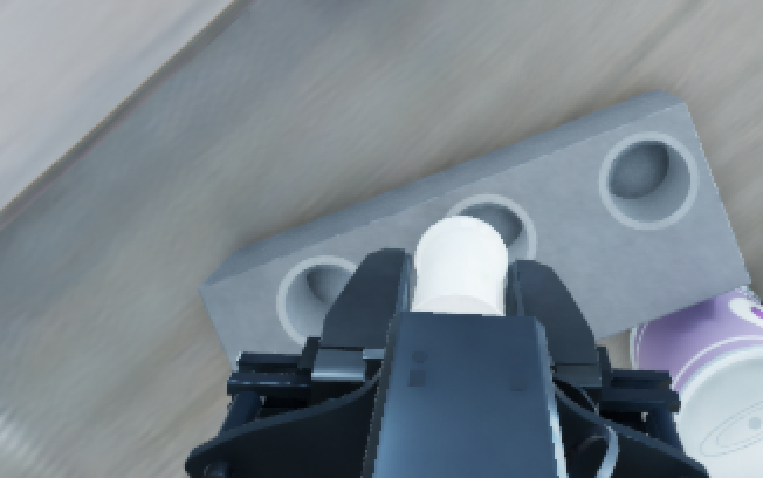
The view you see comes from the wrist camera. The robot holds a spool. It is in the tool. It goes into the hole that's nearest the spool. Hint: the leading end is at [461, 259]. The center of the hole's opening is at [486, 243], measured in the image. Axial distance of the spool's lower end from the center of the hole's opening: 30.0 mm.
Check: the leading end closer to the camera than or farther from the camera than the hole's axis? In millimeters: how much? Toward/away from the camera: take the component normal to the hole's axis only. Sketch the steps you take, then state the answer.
Leading end at [461, 259], hole at [486, 243]
Gap along the axis ≈ 30.0 mm
Pushed straight in, it lands at [464, 227]
Its miss has a component of 15.0 px closer to the camera
Scale that way ≈ 2.64 px/mm
Offset = 15.0 / 2.64 = 5.7 mm
Final answer: closer, 5.7 mm
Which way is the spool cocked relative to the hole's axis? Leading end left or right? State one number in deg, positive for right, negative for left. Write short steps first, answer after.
Leading end at [461, 259]
20 mm back along its center line: [459, 291]
If it were straight, that would be at [459, 286]
The difference has a component of 0.4 px right
At about 3.4 px/mm, that's 0.4 / 3.4 = 0.1 mm
Its tail end leans asin(0.1 / 20) = 0° that way
Final answer: 0
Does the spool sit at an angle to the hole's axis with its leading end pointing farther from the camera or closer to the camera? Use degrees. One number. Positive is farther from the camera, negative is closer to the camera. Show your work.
If it were straight, the spool would be seen about 22° from end-on
It's seen about 26° from end-on
Its tail end leans 26 - 22 = 4° farther from the camera, so its leading end points closer to the camera
Final answer: -4
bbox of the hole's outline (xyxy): [445, 202, 528, 283]
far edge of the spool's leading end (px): [460, 302]
